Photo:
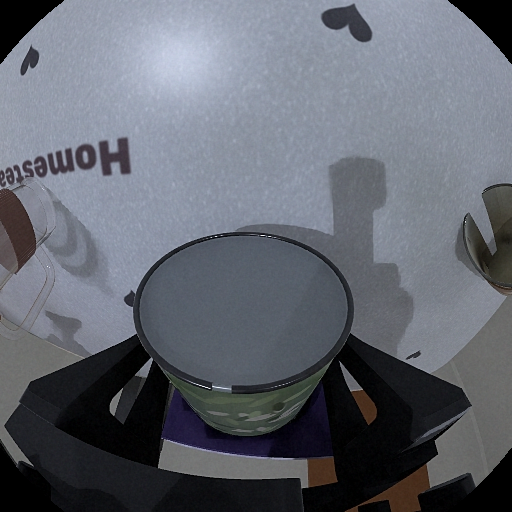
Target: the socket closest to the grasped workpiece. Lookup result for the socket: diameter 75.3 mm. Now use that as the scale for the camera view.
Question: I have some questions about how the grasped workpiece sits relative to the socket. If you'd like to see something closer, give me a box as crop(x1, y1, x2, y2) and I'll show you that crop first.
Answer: crop(140, 180, 410, 450)
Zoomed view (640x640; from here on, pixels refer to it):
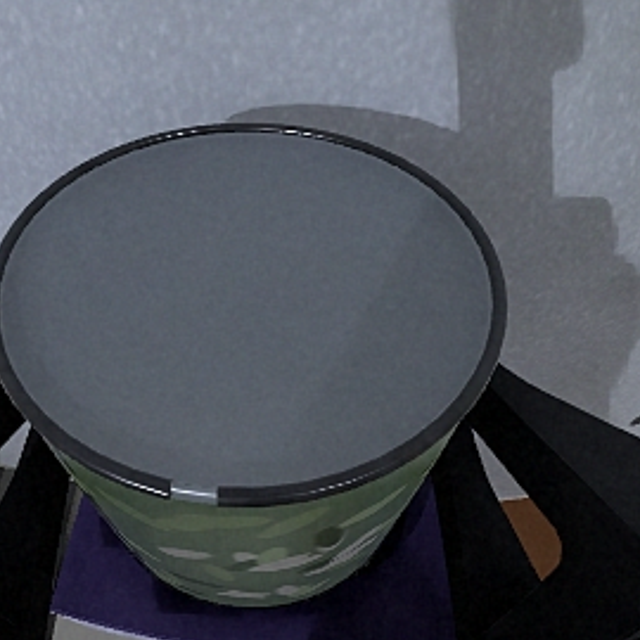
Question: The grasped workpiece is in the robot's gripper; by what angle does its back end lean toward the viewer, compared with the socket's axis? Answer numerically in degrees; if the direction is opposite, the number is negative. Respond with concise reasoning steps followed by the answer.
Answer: Leading end at [252, 472]
50 mm back along its center line: [247, 362]
If it were straight, that would be at [246, 364]
The difference has a component of 2.9 px away from the viewer
At about 4.64 px/mm, that's 2.9 / 4.64 = 0.6 mm
Its back end leans asin(0.6 / 50) = 1° that way, so its leading end points toward the viewer
Answer: -1
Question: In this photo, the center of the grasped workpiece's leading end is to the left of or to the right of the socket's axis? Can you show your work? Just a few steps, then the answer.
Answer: Leading end at [252, 472], socket at [291, 458]
Gap along the axis ≈ 4.2 mm
Pushed straight in, it lands at [252, 478]
Its miss has a component of 38.8 px to the left
Scale that way ≈ 3.86 px/mm
Offset = 38.8 / 3.86 = 10.1 mm
Answer: left
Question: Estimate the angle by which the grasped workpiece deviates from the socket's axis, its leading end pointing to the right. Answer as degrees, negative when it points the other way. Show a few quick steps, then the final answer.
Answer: Leading end at [252, 472]
50 mm back along its center line: [247, 362]
If it were straight, that would be at [246, 364]
The difference has a component of 0.8 px to the right
At about 5.71 px/mm, that's 0.8 / 5.71 = 0.1 mm
Its back end leans asin(0.1 / 50) = 0° that way
Answer: 0
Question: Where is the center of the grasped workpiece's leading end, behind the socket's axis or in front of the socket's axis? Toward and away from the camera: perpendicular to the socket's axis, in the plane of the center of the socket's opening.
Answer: in front
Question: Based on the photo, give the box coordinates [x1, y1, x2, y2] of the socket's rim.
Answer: [149, 349, 431, 590]
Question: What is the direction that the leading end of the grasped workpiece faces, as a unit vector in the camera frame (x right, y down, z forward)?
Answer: [-0.02, 0.82, 0.57]
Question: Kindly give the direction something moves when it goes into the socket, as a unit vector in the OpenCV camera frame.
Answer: [-0.01, 0.81, 0.58]
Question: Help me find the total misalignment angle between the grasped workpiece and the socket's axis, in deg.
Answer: 1°
